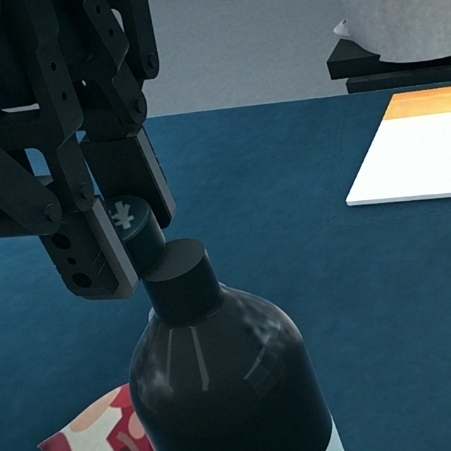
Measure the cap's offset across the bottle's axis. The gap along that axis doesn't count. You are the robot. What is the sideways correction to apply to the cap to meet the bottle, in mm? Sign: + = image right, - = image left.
+14 mm
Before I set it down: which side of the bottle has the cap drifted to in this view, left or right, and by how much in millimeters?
Left, 14 millimeters
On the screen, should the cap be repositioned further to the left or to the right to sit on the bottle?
It should be repositioned further to the right.
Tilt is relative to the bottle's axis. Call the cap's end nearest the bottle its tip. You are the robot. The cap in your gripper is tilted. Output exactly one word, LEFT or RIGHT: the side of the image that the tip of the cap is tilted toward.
RIGHT
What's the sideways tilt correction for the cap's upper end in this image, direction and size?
Right, 2°
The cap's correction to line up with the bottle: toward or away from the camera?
Toward
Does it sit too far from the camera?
Yes.
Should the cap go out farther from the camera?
No
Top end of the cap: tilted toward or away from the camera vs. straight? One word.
toward
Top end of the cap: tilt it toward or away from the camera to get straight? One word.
away
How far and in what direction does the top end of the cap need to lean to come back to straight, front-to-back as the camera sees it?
4° away from the camera
